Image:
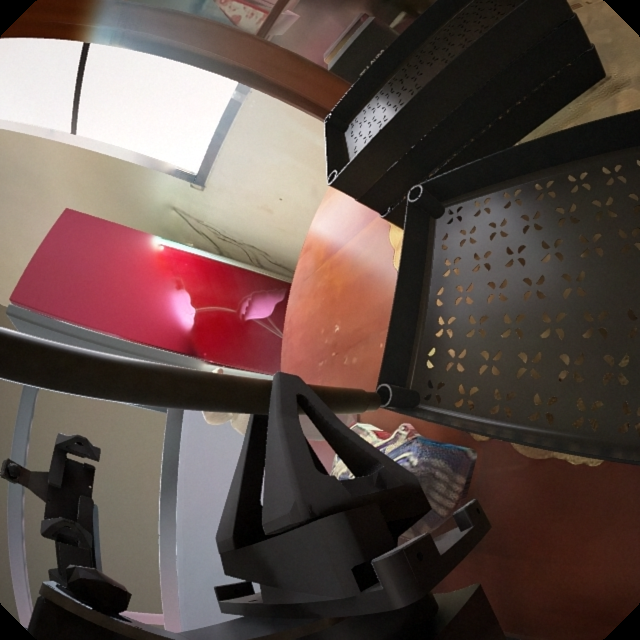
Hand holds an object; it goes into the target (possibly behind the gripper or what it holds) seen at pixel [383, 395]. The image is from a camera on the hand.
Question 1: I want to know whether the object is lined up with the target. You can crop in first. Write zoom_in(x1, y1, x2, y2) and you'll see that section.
zoom_in(310, 350, 410, 450)
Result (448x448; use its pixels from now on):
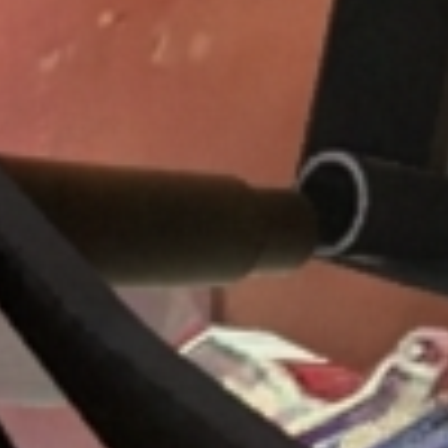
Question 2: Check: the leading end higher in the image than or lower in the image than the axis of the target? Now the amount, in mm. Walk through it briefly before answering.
Leading end at (284, 230), target at (327, 204)
Gap along the axis ≈ 9.6 mm
Pushed straight in, it lands at (327, 236)
Its miss has a component of 31.2 px toward the bottom of the picture
Scale that way ≈ 6.22 px/mm
Offset = 31.2 / 6.22 = 5.0 mm
Answer: 5.0 mm lower
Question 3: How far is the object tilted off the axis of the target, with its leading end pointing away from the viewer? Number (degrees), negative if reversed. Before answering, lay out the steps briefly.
If it were straight, the object would be seen about 47° from end-on
It's seen about 33° from end-on
Its tail end leans 47 - 33 = 14° toward the viewer, so its leading end points away from the viewer
Answer: 14
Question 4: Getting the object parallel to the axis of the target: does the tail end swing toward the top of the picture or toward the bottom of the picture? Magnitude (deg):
4° up
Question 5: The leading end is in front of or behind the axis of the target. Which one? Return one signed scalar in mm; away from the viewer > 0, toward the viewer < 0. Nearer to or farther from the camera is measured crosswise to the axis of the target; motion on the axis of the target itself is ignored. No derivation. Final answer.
-1.3
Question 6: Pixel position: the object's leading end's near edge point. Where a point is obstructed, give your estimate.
(321, 235)
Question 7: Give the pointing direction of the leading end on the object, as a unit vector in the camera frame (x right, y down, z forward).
[0.69, 0.22, 0.69]
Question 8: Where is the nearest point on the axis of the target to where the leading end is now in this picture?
(284, 198)
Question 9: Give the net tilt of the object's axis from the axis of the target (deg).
14
